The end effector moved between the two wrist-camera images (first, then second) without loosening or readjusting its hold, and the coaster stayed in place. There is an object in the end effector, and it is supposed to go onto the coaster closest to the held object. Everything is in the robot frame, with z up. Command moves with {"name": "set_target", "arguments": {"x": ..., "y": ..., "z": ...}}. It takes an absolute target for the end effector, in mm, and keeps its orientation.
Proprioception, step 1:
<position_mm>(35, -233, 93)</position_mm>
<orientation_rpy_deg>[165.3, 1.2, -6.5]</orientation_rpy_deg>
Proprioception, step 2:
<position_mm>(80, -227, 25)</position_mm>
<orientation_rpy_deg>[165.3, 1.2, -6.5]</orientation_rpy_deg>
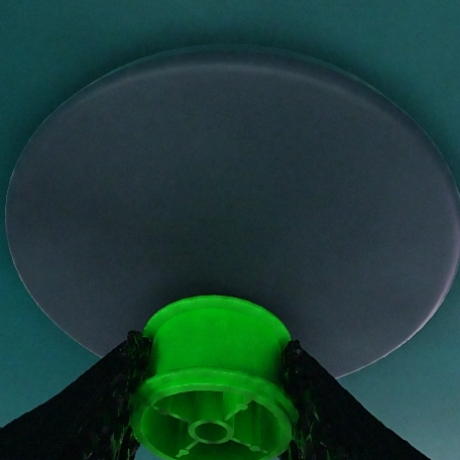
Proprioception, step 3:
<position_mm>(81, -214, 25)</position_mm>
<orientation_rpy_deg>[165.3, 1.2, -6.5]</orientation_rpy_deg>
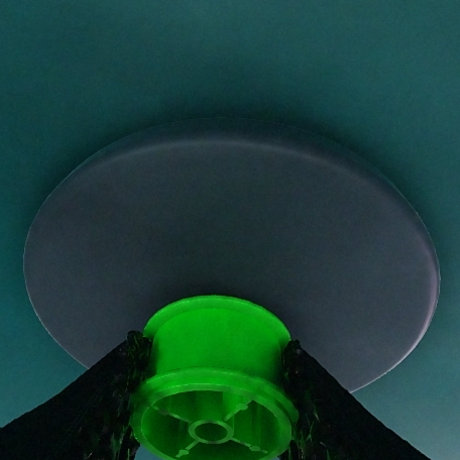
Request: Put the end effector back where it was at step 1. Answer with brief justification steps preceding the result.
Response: Now at (81, -214, 25)
Move by (-46, -19, 68)
x: 81 - 46 = 35
y: -214 - 19 = -233
z: 25 + 68 = 93
Answer: {"name": "set_target", "arguments": {"x": 35, "y": -233, "z": 93}}
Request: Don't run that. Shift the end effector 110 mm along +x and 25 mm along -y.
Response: {"name": "set_target", "arguments": {"x": 191, "y": -239, "z": 25}}
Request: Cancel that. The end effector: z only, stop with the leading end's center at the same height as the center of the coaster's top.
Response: {"name": "set_target", "arguments": {"x": 81, "y": -214, "z": 16}}
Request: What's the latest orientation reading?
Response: [165.3, 1.2, -6.5]
